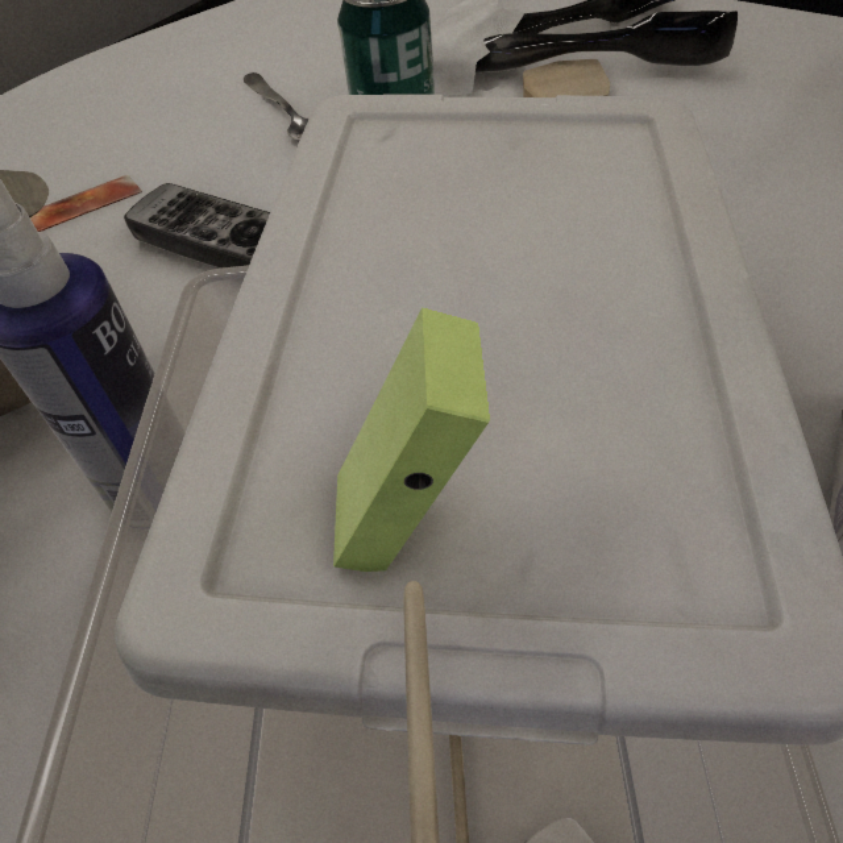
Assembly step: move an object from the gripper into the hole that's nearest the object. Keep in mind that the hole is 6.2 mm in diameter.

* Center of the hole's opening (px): [418, 481]
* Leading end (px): [413, 585]
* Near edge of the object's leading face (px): [412, 579]
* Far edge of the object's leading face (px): [413, 592]
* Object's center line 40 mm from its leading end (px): [421, 764]
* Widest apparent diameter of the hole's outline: 26 px
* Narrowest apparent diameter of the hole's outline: 15 px
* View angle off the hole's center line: 54.4°
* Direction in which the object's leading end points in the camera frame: [-0.04, -0.62, 0.78]
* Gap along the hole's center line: 28 mm
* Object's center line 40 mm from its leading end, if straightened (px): [419, 781]
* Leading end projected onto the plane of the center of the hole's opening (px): [410, 481]
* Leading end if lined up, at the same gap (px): [422, 585]
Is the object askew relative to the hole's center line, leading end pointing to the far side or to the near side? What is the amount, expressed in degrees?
Far side, 11.4°
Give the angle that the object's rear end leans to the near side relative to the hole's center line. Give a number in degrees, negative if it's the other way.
11.4
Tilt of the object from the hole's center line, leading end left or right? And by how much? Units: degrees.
Left, 0.8°
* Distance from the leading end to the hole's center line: 2 mm
